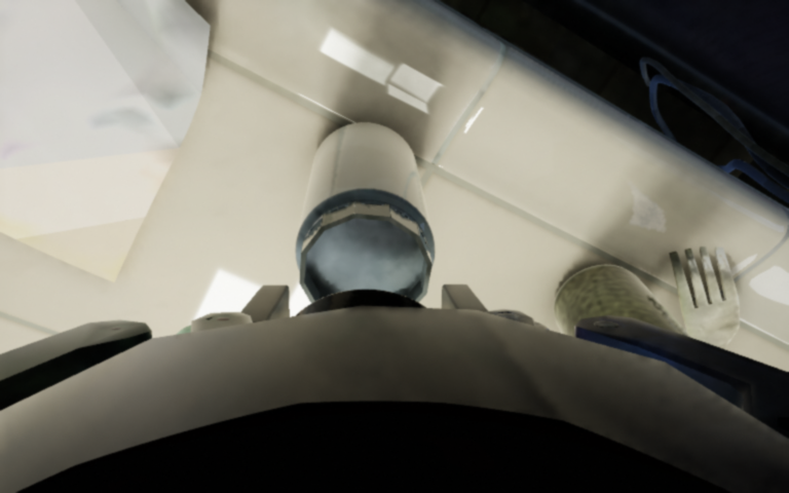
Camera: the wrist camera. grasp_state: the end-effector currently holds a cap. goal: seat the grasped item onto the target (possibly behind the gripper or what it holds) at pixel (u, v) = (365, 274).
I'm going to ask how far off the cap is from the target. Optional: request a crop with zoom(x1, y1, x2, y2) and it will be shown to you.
zoom(170, 100, 560, 490)
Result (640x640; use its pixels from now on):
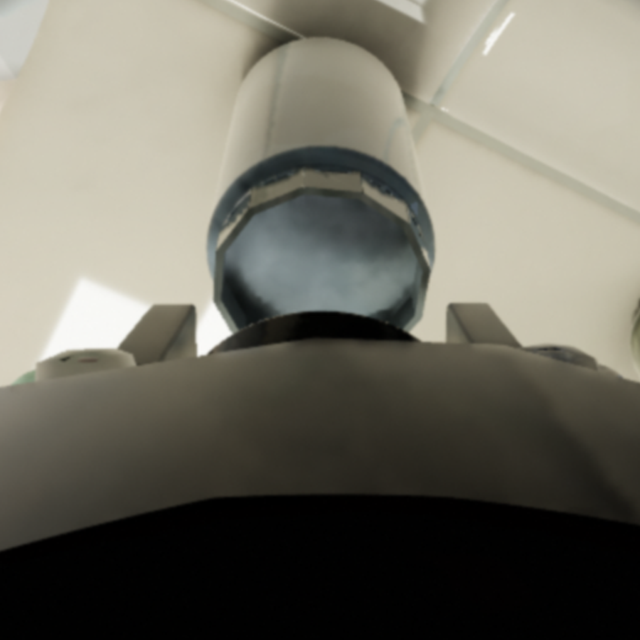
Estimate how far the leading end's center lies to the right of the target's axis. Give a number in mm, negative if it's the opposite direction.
-0.2
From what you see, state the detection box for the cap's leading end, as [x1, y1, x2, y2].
[172, 309, 468, 541]
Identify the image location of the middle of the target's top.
[321, 286]
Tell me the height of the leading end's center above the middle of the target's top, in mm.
31.4
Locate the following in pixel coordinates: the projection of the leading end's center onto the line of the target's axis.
[323, 395]
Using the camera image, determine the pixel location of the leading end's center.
[321, 433]
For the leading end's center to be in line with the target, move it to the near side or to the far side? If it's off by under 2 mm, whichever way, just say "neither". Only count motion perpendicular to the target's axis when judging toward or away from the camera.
near side
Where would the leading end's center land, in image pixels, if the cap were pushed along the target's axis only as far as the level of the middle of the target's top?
[320, 320]
